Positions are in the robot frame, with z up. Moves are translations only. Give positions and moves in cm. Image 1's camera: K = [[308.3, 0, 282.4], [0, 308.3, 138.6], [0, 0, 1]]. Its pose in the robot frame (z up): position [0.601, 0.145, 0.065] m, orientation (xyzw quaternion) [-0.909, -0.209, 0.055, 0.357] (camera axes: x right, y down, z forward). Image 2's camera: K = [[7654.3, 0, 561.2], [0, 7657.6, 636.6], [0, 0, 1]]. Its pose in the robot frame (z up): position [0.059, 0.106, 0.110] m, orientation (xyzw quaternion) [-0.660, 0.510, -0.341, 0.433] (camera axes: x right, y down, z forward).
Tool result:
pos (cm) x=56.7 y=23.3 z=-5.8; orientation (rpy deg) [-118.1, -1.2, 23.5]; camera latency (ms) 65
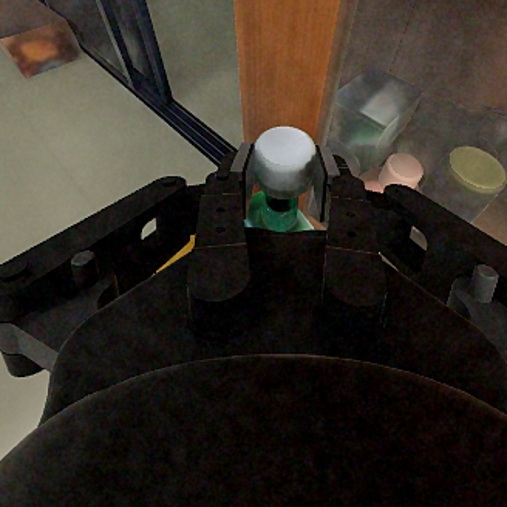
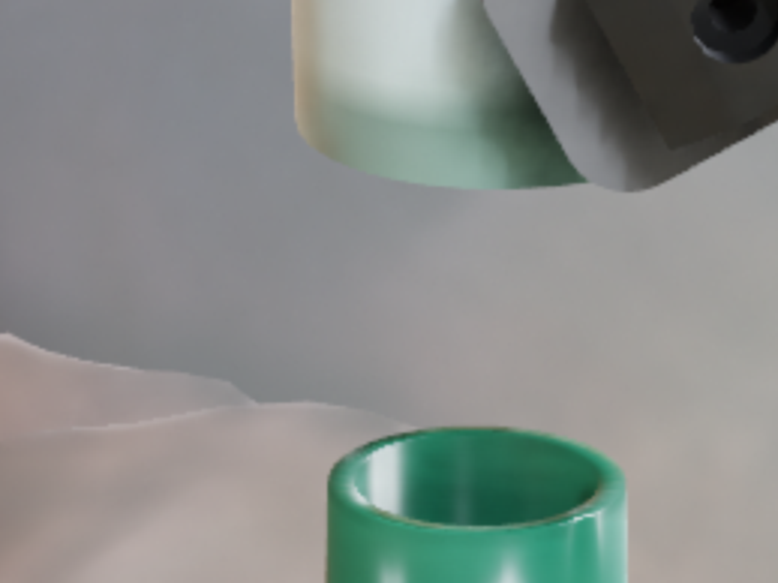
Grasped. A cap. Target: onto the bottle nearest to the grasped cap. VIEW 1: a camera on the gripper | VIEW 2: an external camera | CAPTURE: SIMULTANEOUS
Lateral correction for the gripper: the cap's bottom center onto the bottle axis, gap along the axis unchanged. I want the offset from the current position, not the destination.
x=-0.1 y=0.2 z=0.0
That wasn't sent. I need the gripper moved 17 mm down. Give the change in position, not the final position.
x=0.0 y=0.0 z=-1.7
